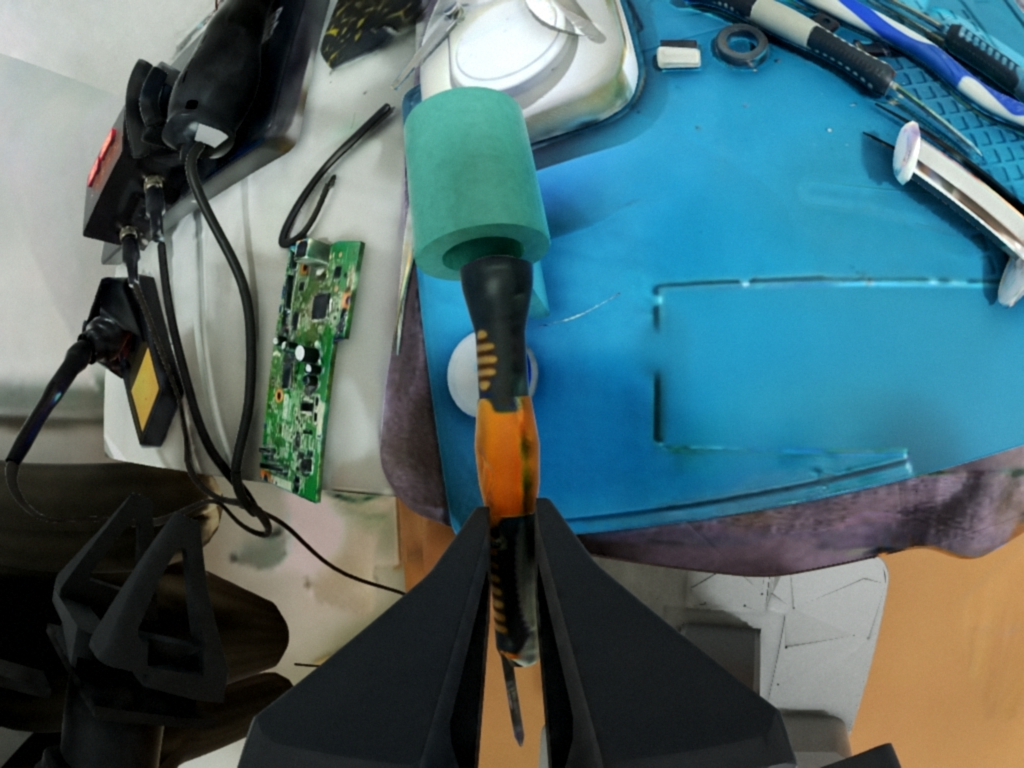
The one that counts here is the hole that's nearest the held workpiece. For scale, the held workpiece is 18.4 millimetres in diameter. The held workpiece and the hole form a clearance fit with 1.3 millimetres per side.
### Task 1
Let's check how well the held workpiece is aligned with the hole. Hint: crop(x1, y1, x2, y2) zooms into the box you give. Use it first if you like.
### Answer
crop(290, 150, 630, 490)
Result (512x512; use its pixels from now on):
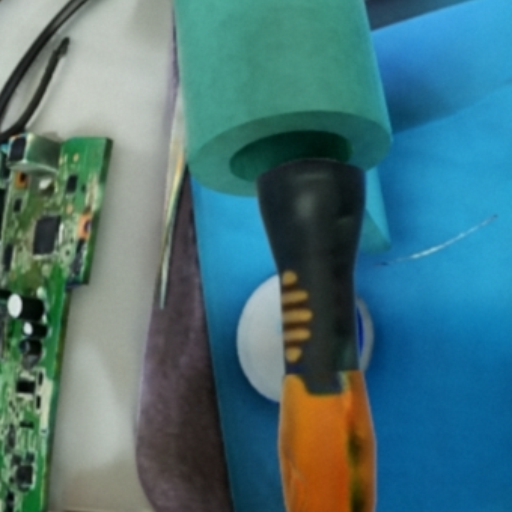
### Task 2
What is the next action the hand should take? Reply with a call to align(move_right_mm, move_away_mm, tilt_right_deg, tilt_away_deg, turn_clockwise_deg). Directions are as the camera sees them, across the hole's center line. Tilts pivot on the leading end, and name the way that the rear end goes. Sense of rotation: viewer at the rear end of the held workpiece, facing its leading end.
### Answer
align(-2.9, 1.5, 5, -6, 0)
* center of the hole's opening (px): (291, 159)
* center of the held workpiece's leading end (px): (310, 167)
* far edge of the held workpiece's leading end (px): (312, 180)
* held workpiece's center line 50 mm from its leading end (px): (329, 476)
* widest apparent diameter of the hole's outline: 127 px
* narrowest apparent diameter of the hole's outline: 51 px
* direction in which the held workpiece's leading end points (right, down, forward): [-0.06, -1.00, 0.04]
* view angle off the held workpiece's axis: 73 degrees
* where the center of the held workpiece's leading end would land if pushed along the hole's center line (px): (308, 152)
